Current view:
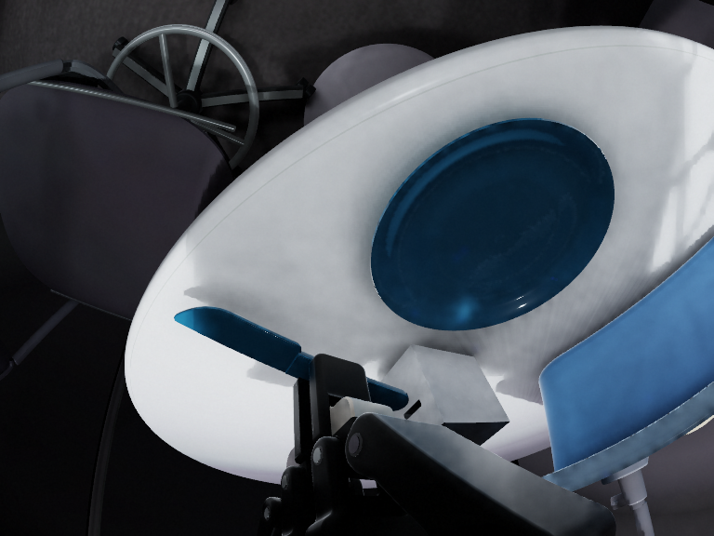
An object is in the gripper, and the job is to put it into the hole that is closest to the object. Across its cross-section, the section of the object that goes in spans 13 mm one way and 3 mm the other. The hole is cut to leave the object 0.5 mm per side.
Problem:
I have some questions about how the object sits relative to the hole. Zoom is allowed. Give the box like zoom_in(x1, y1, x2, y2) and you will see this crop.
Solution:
zoom_in(350, 340, 470, 460)
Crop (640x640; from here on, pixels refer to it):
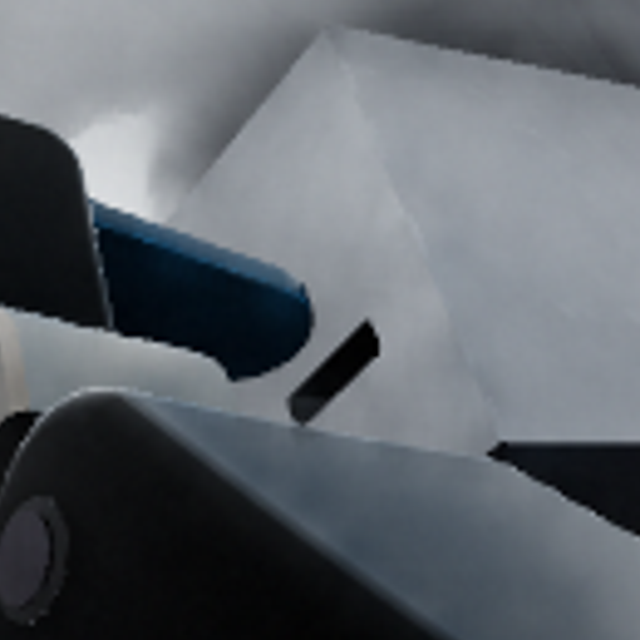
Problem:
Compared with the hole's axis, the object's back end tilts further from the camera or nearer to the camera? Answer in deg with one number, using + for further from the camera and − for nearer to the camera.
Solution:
2.8
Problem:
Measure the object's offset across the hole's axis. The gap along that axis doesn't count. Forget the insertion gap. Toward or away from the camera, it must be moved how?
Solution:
Away from the camera
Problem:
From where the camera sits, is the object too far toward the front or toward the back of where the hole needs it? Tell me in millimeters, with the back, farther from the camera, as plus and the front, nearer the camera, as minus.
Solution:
-6.9 mm
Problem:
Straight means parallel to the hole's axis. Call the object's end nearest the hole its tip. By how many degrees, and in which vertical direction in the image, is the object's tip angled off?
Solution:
11.0° down
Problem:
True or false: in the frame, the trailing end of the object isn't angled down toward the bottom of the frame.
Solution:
True
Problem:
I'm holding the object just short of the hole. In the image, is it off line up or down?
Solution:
up
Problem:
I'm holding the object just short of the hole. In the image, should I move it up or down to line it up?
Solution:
down
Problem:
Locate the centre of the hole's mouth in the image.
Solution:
[332, 376]
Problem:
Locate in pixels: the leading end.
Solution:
[296, 344]
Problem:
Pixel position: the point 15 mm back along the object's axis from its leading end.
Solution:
[151, 294]
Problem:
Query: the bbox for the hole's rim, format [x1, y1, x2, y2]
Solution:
[285, 315, 383, 433]
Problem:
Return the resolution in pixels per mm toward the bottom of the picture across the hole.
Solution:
10.8
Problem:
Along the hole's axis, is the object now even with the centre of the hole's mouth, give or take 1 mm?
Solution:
no
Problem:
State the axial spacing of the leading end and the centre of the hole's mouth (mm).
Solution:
9.8 mm
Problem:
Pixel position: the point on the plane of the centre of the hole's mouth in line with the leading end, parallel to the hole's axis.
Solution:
[384, 350]
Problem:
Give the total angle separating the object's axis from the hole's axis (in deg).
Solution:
11.4°
